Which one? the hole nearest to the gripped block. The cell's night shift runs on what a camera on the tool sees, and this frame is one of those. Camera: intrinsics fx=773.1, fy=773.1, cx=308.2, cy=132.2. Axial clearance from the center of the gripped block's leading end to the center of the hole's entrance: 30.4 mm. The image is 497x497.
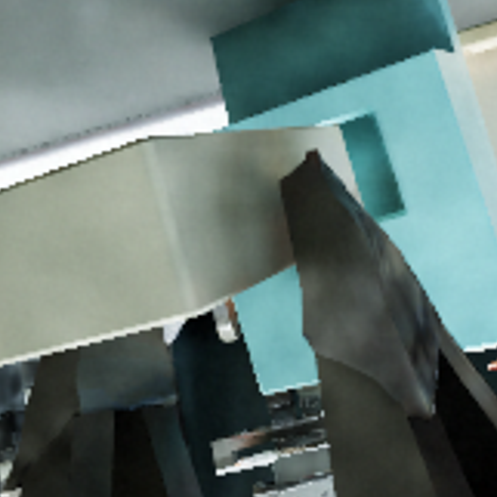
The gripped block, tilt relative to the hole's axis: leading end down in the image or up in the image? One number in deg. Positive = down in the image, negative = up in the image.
1
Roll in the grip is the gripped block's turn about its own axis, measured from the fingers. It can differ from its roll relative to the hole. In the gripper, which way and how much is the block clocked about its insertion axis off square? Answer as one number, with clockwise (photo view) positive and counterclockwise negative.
6°
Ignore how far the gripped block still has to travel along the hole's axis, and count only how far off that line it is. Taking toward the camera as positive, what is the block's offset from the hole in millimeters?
4.5 mm
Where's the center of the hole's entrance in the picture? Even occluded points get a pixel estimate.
(312, 184)
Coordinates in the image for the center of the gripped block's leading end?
(277, 197)
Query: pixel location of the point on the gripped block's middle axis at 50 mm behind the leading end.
(138, 237)
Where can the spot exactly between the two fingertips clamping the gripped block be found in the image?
(205, 209)
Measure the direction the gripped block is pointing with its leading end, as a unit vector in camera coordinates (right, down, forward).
[0.36, -0.03, 0.93]
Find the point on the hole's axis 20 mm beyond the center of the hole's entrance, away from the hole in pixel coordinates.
(278, 194)
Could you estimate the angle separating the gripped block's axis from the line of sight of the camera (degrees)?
24°
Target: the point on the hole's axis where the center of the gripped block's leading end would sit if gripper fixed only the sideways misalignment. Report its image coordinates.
(257, 201)
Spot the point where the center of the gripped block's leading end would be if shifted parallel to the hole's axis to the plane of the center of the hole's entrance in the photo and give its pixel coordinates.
(329, 181)
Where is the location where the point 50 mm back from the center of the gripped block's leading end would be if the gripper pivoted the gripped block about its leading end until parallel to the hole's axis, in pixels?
(135, 241)
